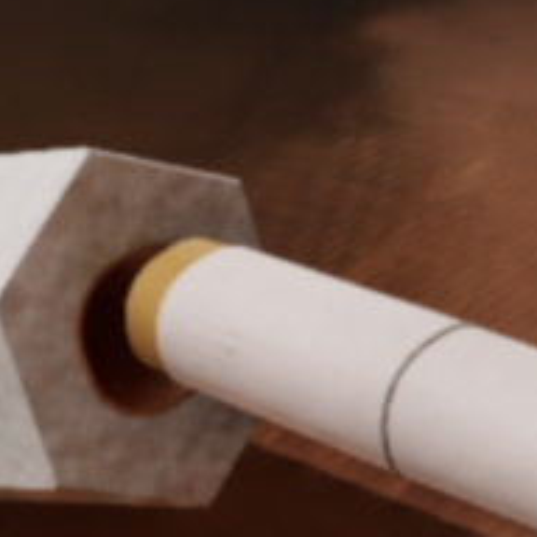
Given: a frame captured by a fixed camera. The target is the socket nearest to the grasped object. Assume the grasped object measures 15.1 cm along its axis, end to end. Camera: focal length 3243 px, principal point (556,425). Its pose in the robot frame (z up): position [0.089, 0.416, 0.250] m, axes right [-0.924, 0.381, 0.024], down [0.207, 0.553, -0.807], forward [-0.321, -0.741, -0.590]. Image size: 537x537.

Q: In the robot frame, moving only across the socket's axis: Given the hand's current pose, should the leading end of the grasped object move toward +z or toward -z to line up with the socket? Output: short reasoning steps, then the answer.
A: Move toward the bottom of the picture ≈ 3.1 mm, along [0.17, 0.54, -0.83]
Move away from the viewer ≈ 1.7 mm, along [-0.89, -0.28, -0.36]
z: 3.1 × -0.83 + 1.7 × -0.36 = -3.2 mm
Final answer: -z
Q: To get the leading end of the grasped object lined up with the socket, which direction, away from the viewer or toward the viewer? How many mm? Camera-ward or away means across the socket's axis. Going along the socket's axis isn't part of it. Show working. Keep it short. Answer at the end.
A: Leading end at (172,299), socket at (151,330)
Gap along the axis ≈ 5.9 mm
Pushed straight in, it lands at (136,300)
Its miss has a component of 13.4 px toward the viewer
Scale that way ≈ 7.81 px/mm
Offset = 13.4 / 7.81 = 1.7 mm
Final answer: 1.7 mm away
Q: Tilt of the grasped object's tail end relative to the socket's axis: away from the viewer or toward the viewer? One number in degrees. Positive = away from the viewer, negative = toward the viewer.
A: 8
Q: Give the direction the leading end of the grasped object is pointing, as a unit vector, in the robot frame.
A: [0.47, -0.88, -0.12]
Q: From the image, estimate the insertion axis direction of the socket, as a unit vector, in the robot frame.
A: [0.42, -0.80, -0.43]
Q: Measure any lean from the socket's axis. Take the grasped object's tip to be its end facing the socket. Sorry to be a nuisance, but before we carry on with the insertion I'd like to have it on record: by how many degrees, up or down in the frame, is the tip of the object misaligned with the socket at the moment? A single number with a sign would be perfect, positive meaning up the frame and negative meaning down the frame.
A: +17°
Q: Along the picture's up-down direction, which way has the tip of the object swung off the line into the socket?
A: Upward
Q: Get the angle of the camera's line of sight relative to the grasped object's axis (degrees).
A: 48
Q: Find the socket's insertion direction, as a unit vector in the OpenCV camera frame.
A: [-0.71, -0.01, 0.71]
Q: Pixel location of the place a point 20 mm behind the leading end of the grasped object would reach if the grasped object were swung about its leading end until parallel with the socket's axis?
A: (301,295)
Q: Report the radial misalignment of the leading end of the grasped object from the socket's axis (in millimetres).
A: 3.5
